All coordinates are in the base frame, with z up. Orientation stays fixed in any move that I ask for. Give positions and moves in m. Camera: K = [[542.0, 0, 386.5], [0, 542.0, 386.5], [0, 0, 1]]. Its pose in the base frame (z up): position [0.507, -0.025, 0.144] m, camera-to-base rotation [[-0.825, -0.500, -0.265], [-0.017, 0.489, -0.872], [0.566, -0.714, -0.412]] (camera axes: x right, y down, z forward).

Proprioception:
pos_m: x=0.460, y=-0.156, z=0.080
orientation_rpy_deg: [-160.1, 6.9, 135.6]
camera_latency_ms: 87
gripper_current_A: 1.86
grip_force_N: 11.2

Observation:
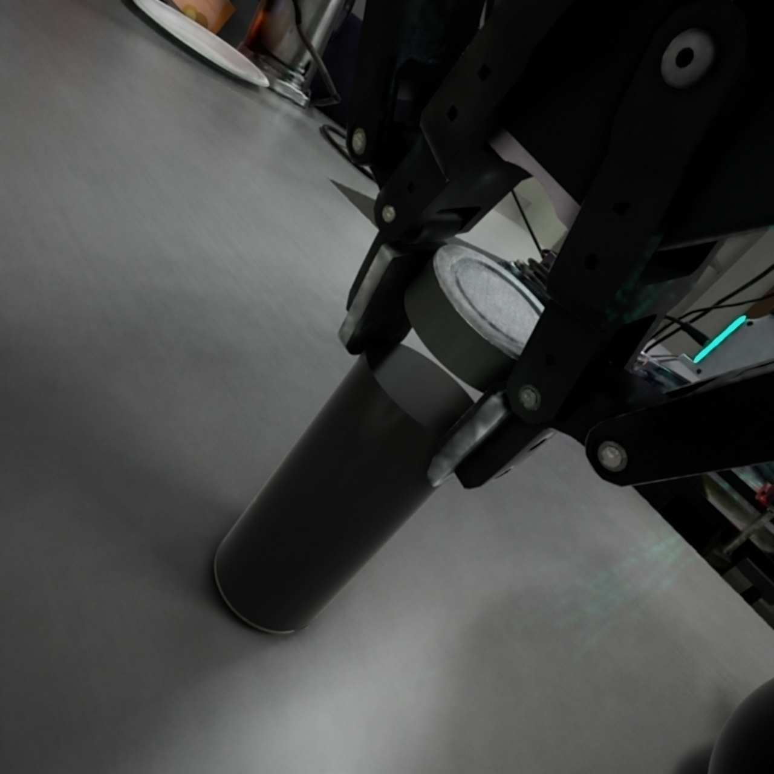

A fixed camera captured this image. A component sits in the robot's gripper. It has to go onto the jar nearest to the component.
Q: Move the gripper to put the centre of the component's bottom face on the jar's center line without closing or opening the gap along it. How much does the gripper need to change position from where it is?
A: x=0.000, y=0.001, z=0.000
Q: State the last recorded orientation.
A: [-160.1, 6.9, 135.6]
